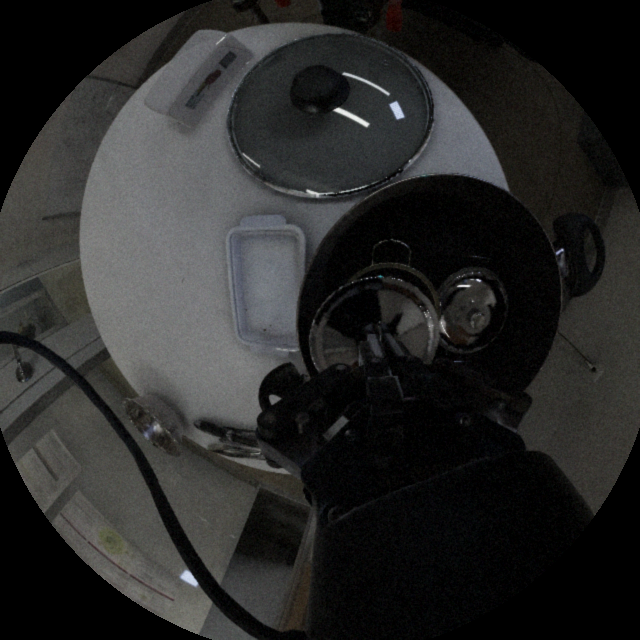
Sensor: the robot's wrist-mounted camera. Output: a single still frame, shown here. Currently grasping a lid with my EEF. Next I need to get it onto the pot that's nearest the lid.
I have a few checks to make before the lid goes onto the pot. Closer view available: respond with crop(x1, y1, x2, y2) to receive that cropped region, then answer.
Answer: crop(260, 220, 490, 450)
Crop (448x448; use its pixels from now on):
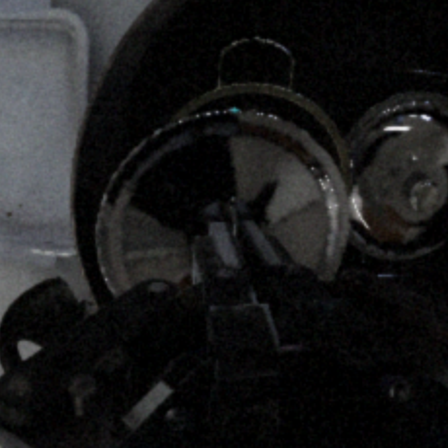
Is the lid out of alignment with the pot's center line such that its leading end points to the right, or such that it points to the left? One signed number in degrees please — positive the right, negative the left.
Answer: -9
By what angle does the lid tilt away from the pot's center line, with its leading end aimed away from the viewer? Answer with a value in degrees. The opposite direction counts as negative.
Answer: +2
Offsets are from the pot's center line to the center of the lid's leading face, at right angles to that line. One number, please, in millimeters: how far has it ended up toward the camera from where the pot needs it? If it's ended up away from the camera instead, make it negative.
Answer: -2 mm
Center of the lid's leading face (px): [227, 238]
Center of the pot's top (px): [250, 188]
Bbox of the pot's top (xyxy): [145, 83, 351, 277]
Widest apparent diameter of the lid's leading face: 255 px
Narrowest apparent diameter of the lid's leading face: 228 px
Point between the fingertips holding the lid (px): [229, 245]
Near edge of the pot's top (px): [235, 83]
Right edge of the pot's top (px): [352, 175]
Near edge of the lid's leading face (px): [207, 110]
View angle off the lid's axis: 28°
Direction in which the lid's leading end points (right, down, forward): [0.05, -0.34, 0.94]
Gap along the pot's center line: 41 mm
